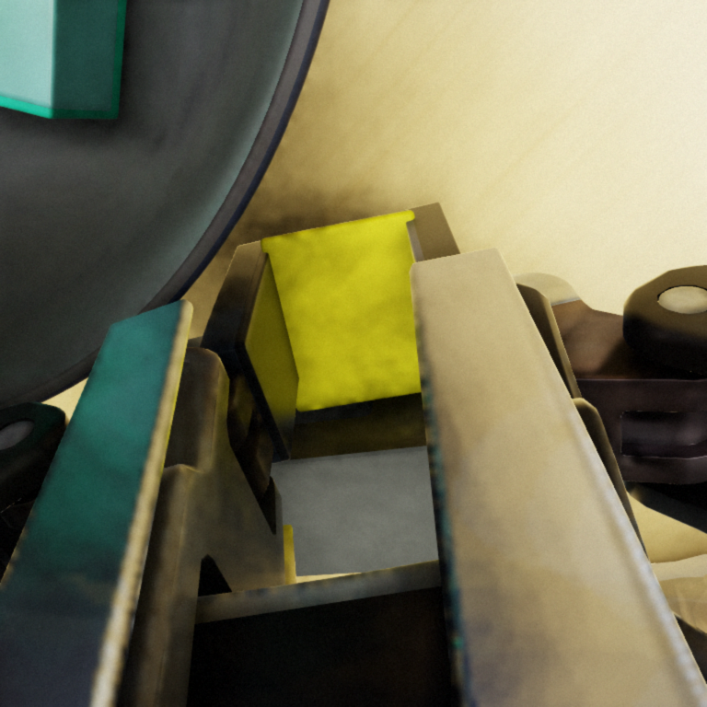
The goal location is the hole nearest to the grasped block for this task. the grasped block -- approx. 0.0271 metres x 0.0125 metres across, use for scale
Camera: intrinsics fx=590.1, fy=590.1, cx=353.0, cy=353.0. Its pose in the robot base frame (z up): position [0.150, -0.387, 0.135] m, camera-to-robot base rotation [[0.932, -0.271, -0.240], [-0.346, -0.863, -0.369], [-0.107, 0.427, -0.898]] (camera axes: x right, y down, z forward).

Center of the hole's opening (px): (302, 404)
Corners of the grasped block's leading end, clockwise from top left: (305, 394), (437, 372), (443, 389), (296, 413)
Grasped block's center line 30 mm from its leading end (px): (340, 234)
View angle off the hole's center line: 63.0 degrees
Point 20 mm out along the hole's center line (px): (275, 312)
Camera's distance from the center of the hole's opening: 12.0 cm
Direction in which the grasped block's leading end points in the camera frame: [0.19, 0.96, 0.20]
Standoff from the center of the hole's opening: 2.0 mm
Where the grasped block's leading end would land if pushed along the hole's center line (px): (372, 401)
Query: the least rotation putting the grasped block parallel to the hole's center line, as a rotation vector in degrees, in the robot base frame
[12, -2, 0]
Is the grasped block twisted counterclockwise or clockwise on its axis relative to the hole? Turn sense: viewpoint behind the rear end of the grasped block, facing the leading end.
Counterclockwise
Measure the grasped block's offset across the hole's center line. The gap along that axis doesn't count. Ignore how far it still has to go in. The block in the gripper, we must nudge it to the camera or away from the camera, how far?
Away from the camera, 6.5 mm.
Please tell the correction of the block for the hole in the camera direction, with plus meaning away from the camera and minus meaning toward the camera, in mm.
+6.5 mm
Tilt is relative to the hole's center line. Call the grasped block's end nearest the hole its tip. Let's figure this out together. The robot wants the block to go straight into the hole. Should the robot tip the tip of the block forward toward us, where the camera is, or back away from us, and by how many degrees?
Back away from us, 11.9 degrees.
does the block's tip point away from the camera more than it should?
no
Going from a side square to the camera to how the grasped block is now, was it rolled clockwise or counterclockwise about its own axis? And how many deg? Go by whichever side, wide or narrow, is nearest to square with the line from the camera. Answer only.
Clockwise, 4.5 degrees
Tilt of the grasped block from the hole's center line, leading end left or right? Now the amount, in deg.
Left, 3.0 degrees
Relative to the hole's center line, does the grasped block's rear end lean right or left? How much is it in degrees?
Right, 3.0 degrees
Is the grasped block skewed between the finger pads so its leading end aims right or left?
Left
